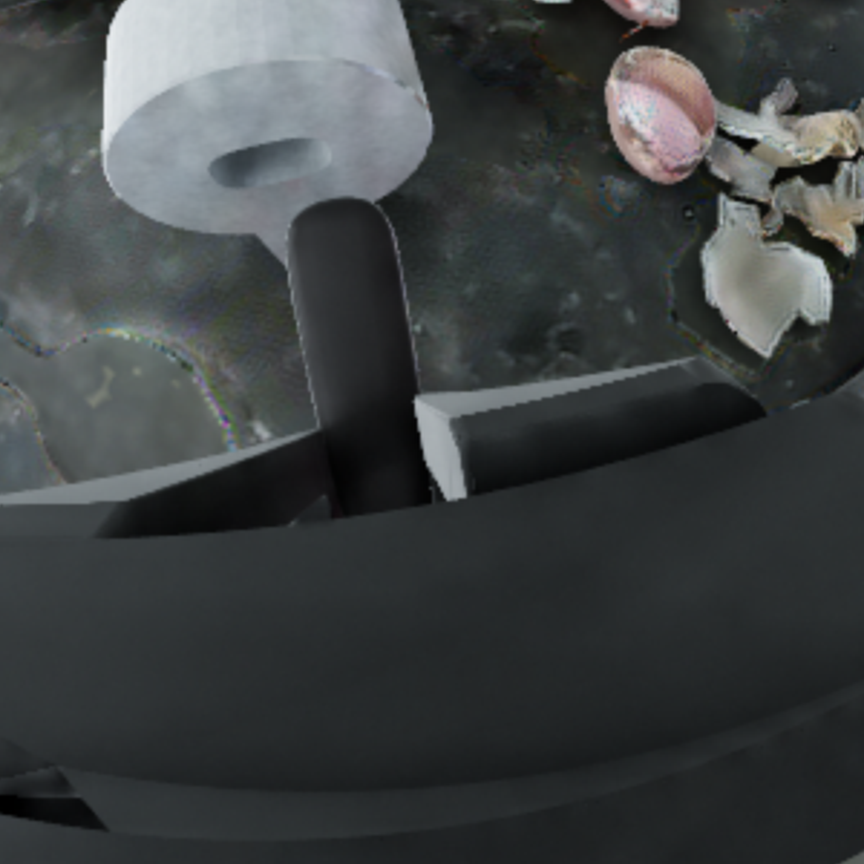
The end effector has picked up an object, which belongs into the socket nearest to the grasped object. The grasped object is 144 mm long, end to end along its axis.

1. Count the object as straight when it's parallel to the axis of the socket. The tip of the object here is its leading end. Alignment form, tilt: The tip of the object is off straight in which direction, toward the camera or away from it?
The tip is off straight by 13° toward the camera.
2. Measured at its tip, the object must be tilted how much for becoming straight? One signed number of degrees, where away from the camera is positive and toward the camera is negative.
+13°
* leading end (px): (332, 200)
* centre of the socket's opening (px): (270, 164)
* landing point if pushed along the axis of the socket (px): (325, 161)
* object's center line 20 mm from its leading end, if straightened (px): (352, 309)
